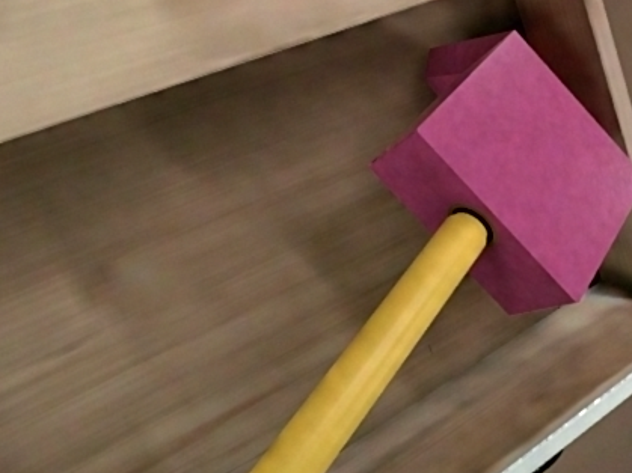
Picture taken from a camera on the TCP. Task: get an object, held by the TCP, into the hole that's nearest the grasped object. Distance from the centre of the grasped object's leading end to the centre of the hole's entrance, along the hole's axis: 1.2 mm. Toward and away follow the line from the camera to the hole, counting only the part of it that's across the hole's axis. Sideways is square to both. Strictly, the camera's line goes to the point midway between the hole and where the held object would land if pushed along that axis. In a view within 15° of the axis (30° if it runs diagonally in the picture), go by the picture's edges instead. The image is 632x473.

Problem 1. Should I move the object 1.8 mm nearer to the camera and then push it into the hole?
No. That move goes the wrong way. Swing the object's back end 5.3 degrees nearer to the camera, pivoting on its leading end. Move the object 1.8 mm further from the camera. Then push it straight in.
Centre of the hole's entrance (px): (472, 225)
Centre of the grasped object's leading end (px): (471, 225)
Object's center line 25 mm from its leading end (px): (426, 286)
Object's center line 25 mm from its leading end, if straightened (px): (426, 282)
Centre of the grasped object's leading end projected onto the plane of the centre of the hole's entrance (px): (473, 222)
